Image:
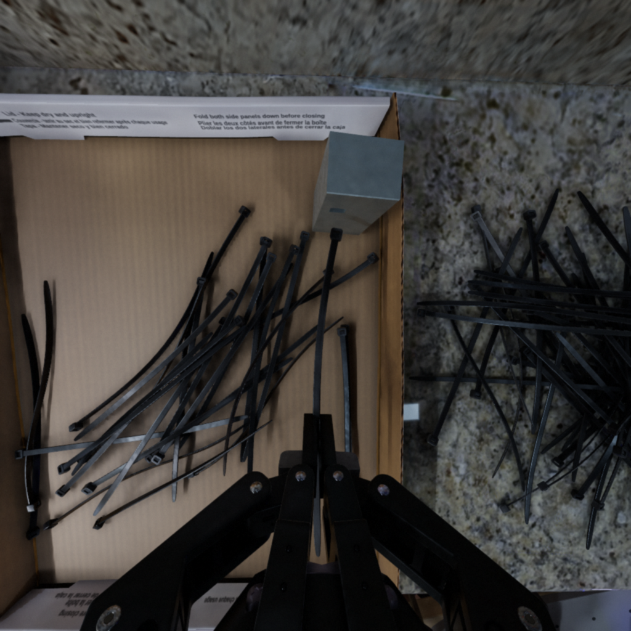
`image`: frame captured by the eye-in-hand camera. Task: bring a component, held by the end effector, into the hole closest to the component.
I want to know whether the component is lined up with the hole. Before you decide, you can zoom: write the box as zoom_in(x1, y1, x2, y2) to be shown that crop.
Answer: zoom_in(290, 180, 390, 280)
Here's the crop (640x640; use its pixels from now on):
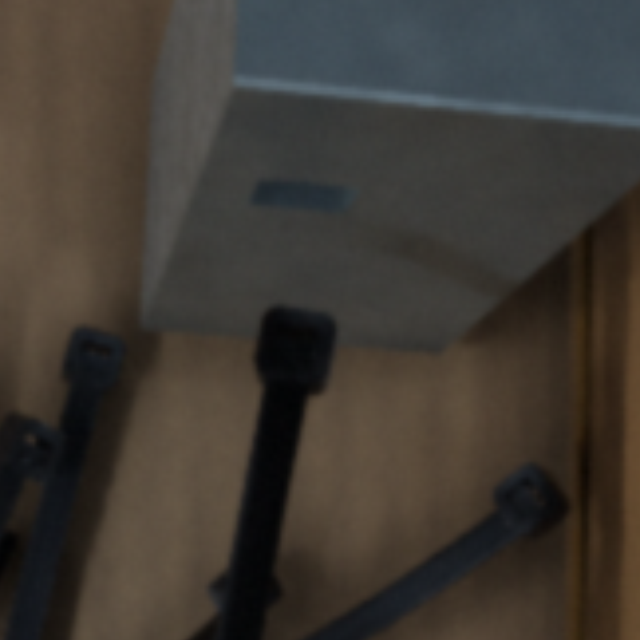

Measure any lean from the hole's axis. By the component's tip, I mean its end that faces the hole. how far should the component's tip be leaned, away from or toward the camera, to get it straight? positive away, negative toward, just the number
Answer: -6.9°

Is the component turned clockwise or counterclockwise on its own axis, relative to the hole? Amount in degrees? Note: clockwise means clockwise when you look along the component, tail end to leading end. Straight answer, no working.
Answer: Counterclockwise, 14.1 degrees

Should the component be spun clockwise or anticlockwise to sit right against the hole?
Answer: clockwise

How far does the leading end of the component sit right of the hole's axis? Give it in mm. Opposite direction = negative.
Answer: 0

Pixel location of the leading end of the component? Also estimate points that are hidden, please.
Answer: (300, 312)

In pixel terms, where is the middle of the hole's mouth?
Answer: (303, 196)

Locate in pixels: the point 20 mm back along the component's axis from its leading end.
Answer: (289, 509)

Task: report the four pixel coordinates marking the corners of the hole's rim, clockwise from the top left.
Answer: (260, 178), (361, 188), (344, 213), (247, 204)

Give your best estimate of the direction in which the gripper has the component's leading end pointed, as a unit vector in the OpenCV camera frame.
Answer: [0.06, -1.00, 0.05]

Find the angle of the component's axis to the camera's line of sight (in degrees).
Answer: 67.7 degrees

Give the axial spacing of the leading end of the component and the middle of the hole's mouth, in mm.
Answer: 11 mm

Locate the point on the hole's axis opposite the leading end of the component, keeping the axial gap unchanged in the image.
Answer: (297, 312)

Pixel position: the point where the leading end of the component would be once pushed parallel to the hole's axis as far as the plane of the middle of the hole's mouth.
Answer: (306, 196)
